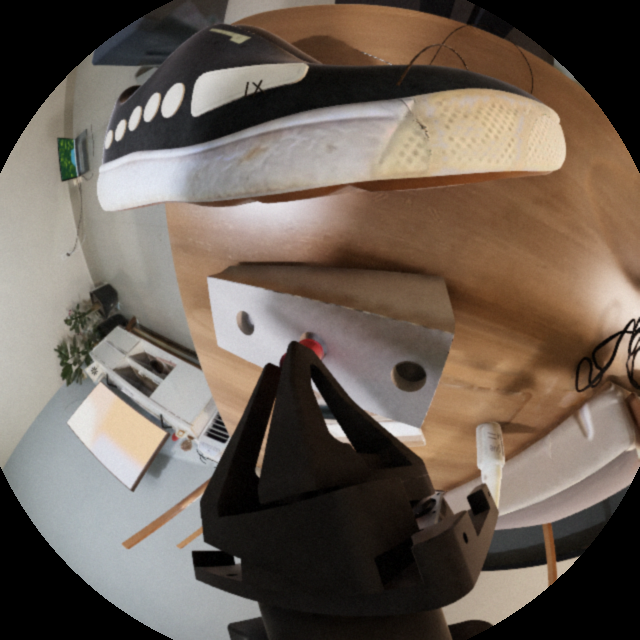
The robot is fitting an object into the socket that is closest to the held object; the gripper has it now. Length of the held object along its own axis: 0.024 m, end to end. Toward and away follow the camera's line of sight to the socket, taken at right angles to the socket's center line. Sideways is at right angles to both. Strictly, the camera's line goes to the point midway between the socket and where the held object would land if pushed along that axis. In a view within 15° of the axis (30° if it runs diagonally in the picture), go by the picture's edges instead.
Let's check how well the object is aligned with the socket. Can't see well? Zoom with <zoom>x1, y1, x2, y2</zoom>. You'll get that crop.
<zoom>250, 320, 350, 420</zoom>
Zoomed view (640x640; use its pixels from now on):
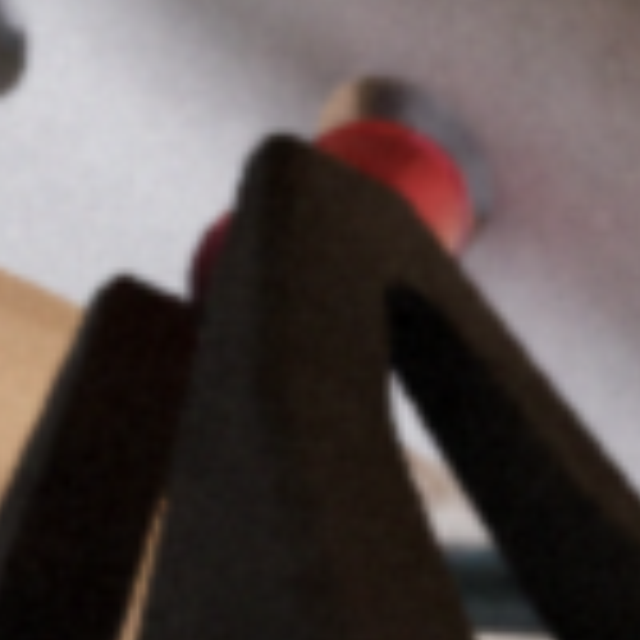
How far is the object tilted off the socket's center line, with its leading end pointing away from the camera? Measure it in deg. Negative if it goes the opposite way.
+18.3
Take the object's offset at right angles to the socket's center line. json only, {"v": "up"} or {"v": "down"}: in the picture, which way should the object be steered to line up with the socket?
{"v": "up"}
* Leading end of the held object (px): (380, 208)
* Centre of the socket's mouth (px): (401, 170)
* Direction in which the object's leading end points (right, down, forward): [0.27, -0.20, 0.94]
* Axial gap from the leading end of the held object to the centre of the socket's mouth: 5.1 mm
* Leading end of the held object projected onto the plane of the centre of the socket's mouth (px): (409, 184)
